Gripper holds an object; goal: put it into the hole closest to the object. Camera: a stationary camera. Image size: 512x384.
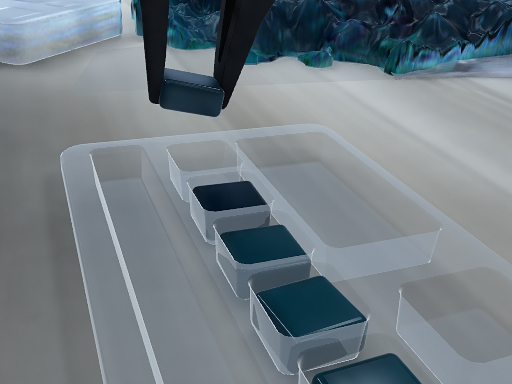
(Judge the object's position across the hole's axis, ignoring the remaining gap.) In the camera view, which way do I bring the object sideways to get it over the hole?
To the right
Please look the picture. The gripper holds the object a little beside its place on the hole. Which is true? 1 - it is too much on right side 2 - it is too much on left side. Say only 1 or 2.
2
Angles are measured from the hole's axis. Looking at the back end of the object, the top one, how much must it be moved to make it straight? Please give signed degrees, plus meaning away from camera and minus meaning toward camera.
-5°
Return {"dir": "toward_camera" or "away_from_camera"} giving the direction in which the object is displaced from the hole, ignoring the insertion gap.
{"dir": "away_from_camera"}
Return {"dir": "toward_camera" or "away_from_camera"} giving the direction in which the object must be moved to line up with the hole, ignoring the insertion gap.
{"dir": "toward_camera"}
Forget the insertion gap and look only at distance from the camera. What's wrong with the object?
Too far from the camera.
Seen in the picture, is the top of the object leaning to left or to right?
right
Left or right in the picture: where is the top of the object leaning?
Right
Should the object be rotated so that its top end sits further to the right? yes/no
no
